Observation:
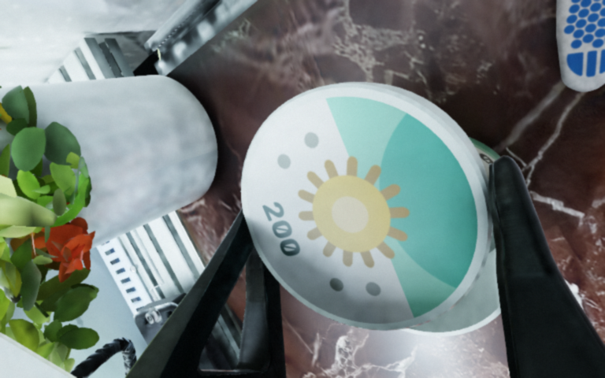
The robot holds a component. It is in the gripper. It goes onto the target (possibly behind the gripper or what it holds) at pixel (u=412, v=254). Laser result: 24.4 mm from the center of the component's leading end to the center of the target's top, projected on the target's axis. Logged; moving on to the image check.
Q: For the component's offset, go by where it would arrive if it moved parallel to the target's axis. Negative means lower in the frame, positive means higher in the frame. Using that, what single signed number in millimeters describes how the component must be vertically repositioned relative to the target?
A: -28.7 mm

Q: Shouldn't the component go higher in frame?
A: No
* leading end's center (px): [362, 202]
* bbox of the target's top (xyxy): [326, 161, 521, 335]
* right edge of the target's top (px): [520, 279]
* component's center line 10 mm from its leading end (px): [352, 213]
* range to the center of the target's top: 16.6 cm
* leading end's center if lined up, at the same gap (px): [397, 284]
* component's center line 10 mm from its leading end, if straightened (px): [351, 213]
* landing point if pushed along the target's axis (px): [382, 182]
